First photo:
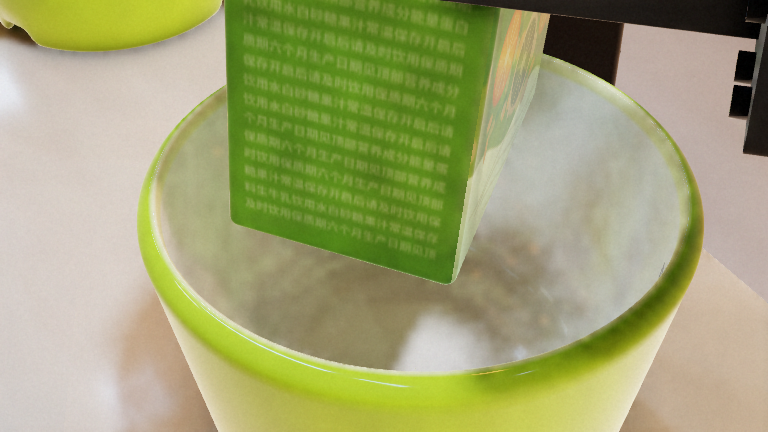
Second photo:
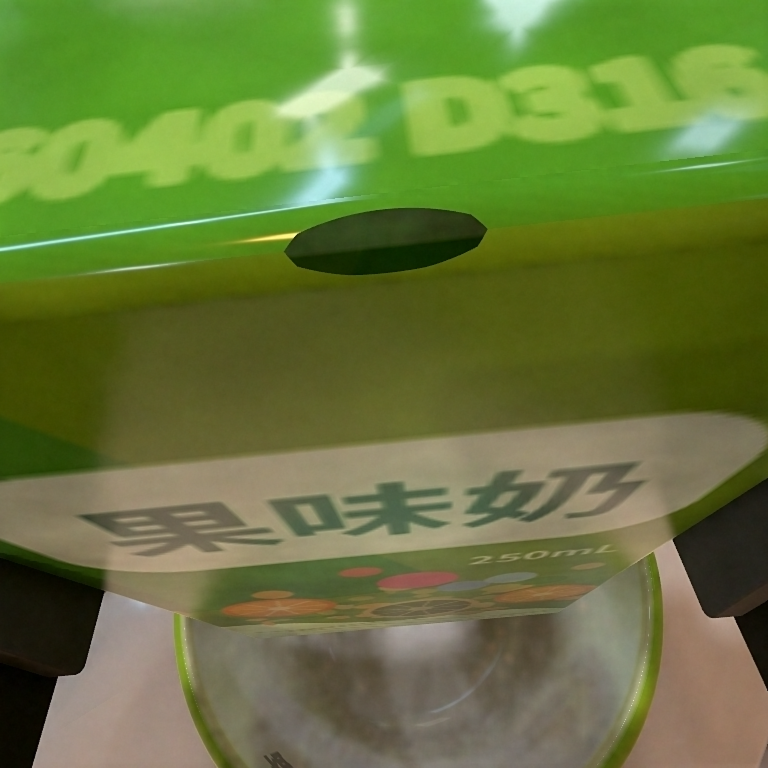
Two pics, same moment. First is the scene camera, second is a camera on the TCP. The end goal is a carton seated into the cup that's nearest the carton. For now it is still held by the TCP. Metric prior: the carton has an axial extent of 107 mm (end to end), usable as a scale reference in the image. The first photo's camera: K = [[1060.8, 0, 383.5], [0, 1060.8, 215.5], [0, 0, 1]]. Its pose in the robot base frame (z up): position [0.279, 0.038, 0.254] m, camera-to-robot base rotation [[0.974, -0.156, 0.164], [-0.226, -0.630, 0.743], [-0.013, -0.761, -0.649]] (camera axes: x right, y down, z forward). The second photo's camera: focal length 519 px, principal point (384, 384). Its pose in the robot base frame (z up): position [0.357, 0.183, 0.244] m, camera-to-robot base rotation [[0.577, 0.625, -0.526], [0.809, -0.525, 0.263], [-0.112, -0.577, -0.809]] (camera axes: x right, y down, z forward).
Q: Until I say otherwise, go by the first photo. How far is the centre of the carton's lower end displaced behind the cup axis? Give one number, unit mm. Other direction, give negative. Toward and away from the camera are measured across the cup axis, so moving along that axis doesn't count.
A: 0

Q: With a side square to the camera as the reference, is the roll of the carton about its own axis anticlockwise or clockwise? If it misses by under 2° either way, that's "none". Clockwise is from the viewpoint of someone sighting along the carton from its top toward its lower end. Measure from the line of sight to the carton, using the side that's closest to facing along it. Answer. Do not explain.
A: clockwise
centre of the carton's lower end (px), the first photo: (395, 154)
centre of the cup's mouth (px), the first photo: (418, 172)
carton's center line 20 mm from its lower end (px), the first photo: (404, 68)
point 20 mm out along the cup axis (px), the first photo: (419, 87)
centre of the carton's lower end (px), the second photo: (398, 526)
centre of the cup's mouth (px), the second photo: (405, 551)
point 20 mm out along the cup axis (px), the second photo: (397, 519)
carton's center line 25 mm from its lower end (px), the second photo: (390, 489)
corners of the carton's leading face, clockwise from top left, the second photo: (262, 455), (521, 430), (563, 612), (252, 640)
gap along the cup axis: 4 mm
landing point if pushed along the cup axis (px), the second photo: (399, 532)
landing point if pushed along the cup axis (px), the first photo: (395, 171)

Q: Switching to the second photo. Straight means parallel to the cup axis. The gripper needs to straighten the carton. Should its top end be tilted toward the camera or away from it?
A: away

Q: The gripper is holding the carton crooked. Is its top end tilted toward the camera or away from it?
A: toward
